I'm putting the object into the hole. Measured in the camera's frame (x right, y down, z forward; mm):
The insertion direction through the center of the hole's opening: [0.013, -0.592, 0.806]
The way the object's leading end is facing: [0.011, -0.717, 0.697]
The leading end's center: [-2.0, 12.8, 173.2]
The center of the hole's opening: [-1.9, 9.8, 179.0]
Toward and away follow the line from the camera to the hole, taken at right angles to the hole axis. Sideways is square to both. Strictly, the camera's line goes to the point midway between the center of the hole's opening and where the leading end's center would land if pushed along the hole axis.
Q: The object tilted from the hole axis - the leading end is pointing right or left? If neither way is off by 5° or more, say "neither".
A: neither
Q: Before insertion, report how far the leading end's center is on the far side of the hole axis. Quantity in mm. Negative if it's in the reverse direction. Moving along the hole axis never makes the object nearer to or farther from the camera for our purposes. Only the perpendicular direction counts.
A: -1.0
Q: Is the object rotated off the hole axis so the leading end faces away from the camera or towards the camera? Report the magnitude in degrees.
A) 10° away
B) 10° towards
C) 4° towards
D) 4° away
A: B
